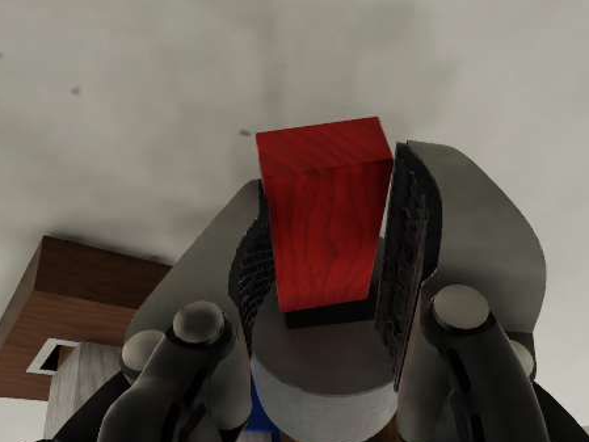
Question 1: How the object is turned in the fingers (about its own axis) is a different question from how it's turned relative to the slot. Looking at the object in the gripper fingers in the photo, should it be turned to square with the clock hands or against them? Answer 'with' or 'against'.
with
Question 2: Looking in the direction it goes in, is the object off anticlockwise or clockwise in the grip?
anticlockwise
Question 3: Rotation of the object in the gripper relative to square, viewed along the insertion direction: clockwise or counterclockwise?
Counterclockwise
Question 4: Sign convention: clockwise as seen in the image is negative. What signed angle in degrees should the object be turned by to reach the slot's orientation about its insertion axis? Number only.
-3
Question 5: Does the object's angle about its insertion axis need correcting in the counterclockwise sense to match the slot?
No.
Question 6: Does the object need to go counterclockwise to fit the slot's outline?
No
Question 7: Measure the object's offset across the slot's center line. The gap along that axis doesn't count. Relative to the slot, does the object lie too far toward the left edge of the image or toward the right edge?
It lies too far toward the left edge.
